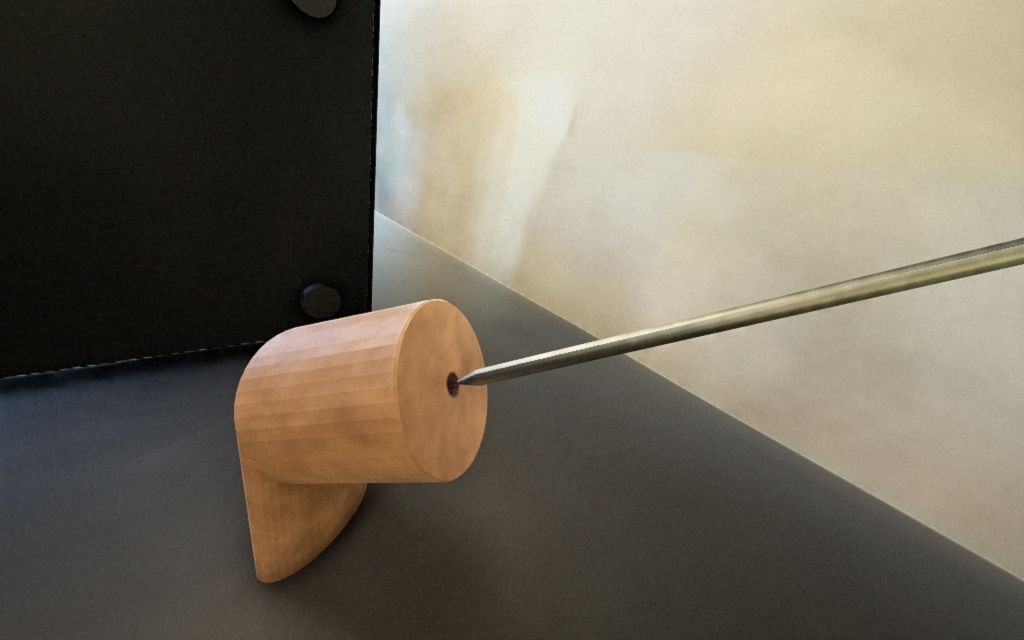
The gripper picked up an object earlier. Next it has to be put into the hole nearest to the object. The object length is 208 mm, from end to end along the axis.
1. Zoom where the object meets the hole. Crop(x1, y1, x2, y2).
crop(420, 310, 550, 440)
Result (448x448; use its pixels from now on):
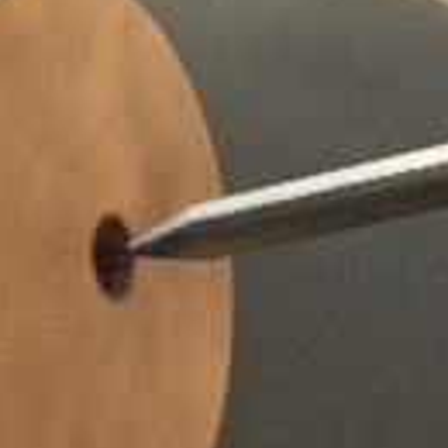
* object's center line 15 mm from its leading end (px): (317, 206)
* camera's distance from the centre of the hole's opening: 8.2 cm
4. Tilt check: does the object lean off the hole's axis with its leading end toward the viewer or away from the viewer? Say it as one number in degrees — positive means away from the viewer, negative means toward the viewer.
2
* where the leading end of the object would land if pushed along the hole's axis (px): (125, 250)
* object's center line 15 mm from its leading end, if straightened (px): (323, 228)
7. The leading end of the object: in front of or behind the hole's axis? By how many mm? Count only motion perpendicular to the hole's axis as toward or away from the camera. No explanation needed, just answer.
behind, 1.7 mm
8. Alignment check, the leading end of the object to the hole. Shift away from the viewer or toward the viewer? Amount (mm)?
toward, 1.7 mm
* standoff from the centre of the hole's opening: 0.5 mm
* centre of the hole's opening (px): (114, 256)
